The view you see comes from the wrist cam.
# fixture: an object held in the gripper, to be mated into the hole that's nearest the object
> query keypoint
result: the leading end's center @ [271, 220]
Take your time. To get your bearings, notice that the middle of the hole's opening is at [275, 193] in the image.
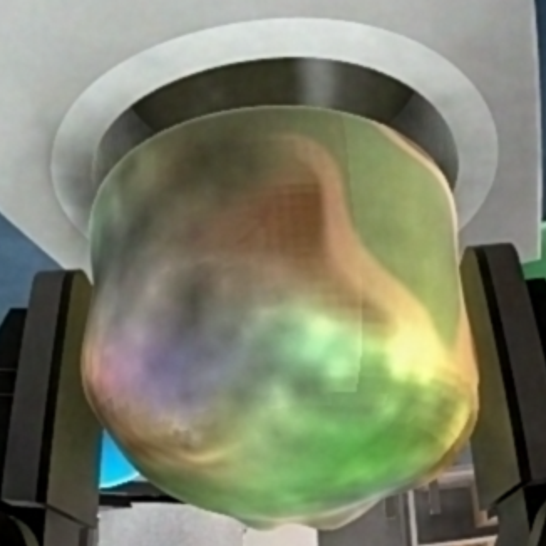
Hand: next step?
Move the object 1 mm to the right and 4 mm nearer to the camera. Then push it straight in.
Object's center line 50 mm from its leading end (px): [282, 514]
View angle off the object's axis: 55°
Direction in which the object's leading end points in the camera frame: [-0.02, -0.79, 0.61]
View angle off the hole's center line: 53°
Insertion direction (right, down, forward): [-0.01, -0.80, 0.60]
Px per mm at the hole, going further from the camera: 3.5
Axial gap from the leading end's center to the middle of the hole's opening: 3 mm
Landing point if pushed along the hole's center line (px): [271, 208]
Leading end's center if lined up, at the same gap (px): [276, 205]
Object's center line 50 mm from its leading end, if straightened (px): [280, 515]
